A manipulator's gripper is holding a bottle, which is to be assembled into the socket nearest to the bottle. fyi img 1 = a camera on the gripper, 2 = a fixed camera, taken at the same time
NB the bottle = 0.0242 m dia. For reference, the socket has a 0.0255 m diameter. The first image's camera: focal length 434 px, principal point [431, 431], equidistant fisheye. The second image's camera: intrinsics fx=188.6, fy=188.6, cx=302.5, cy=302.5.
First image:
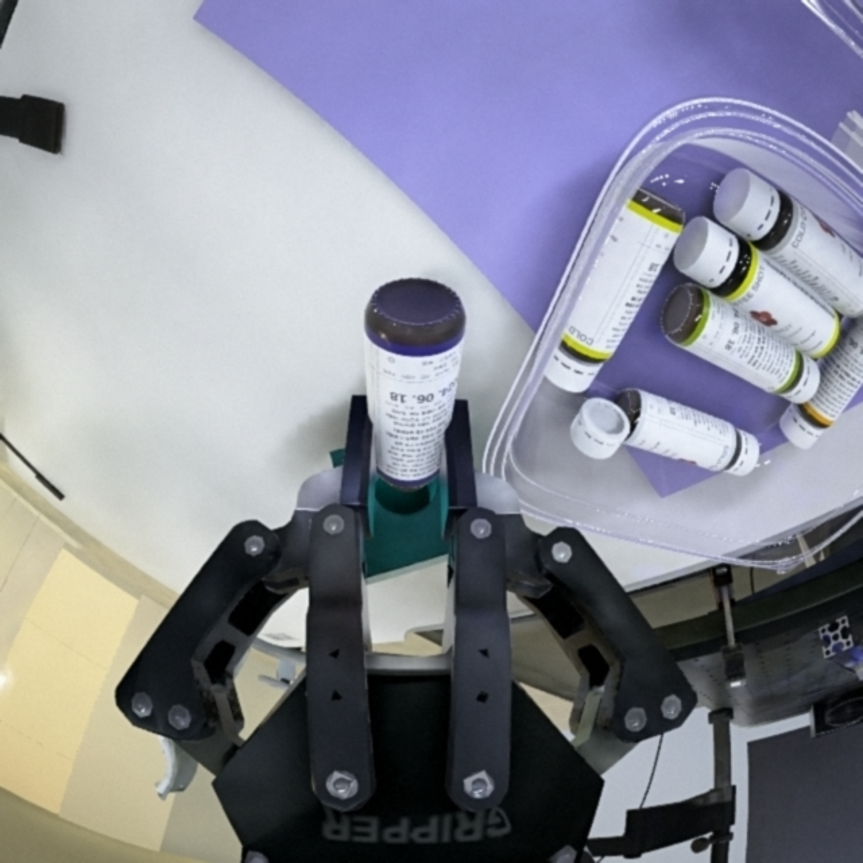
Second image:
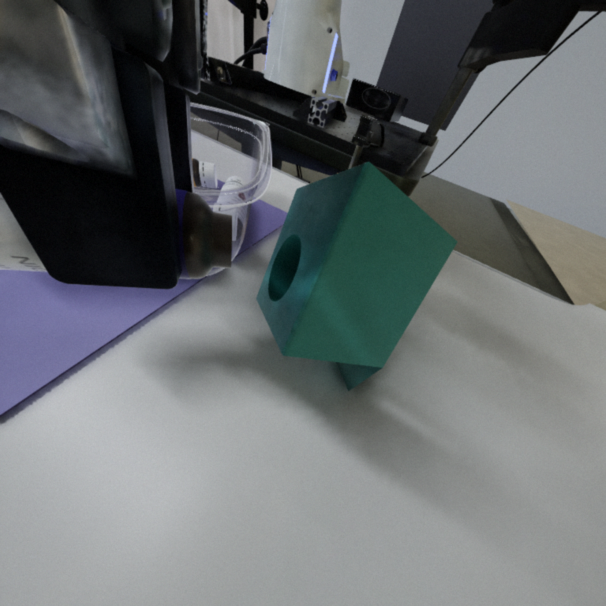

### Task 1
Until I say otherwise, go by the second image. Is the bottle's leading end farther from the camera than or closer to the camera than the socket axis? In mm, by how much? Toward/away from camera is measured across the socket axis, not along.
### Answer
1 mm closer
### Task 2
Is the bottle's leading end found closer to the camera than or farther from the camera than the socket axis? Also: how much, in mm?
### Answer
1 mm closer
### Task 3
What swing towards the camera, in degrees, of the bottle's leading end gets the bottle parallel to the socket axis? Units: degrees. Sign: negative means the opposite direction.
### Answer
-4
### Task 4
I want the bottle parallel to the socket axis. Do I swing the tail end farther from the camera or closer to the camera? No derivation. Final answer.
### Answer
Closer
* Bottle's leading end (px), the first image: [407, 472]
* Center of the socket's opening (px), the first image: [403, 482]
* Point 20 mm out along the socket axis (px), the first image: [407, 466]
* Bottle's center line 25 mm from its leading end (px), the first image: [409, 426]
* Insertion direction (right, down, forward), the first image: [-0.12, 0.40, 0.91]
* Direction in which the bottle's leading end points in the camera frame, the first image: [-0.07, 0.63, 0.77]
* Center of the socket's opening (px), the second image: [282, 268]
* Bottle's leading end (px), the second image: [231, 242]
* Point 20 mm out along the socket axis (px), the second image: [226, 247]
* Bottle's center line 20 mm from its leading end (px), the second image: [154, 233]
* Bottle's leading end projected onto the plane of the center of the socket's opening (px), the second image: [284, 263]
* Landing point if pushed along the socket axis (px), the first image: [403, 487]
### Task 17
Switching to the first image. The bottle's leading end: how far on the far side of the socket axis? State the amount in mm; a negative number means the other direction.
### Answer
-2
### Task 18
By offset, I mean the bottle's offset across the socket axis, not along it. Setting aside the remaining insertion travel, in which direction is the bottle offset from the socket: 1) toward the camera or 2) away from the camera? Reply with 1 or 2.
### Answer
1
